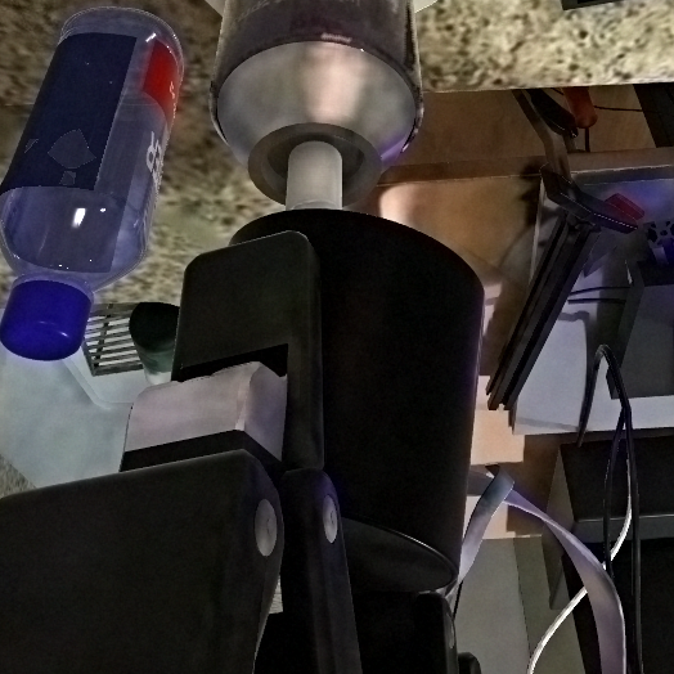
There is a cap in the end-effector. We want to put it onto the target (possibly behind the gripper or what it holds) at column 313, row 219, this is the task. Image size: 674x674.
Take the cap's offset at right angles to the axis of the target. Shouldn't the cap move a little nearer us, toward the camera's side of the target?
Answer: No

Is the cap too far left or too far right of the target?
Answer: right

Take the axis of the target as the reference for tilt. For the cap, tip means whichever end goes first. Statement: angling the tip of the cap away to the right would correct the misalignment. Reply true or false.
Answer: false

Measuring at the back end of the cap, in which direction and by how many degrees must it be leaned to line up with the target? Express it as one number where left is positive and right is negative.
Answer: -12°

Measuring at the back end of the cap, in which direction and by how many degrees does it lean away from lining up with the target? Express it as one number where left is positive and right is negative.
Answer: +12°

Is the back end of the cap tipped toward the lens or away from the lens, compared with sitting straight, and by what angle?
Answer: Away from the lens, 3°
